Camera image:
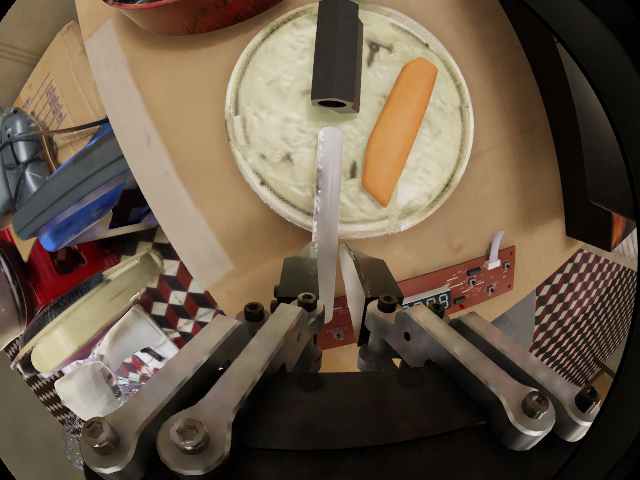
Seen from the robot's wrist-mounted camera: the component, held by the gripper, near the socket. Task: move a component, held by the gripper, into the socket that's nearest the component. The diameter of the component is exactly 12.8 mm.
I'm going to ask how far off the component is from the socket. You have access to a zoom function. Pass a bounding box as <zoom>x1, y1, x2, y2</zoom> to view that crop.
<zoom>260, 70, 420, 230</zoom>
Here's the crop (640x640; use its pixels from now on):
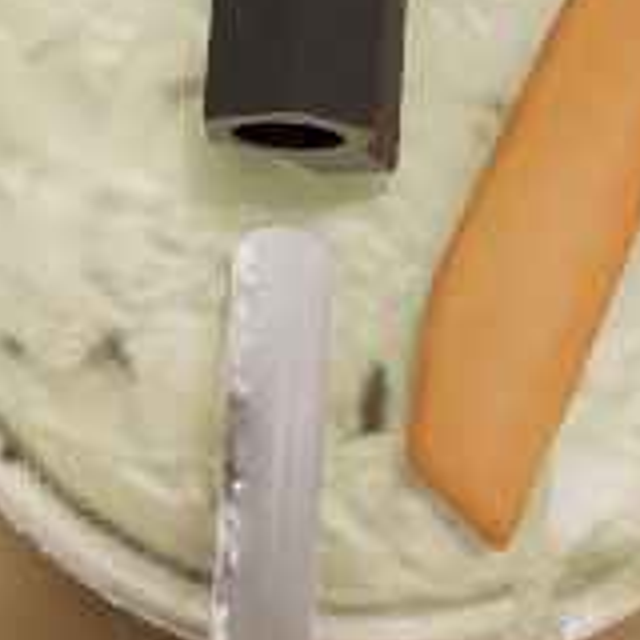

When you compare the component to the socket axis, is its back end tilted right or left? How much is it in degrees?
right, 1 degree

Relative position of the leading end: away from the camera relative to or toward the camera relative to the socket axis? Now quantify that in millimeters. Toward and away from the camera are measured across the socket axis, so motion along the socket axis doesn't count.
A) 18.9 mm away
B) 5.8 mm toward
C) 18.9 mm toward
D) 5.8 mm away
D

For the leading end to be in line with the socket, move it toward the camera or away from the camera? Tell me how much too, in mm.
toward, 5.8 mm

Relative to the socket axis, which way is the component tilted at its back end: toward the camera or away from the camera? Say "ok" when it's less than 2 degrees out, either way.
toward

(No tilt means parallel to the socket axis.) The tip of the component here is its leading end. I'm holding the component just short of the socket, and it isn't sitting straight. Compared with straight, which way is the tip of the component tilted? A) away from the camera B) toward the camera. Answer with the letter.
A

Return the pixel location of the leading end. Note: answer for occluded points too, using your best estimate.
(285, 240)

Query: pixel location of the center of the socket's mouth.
(287, 136)

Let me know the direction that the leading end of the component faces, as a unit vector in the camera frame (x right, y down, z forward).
[0.06, -1.00, -0.06]

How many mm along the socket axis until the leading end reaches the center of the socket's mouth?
12.7 mm

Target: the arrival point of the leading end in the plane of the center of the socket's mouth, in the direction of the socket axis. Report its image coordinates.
(291, 147)

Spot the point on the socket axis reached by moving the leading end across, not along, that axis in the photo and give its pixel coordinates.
(281, 232)
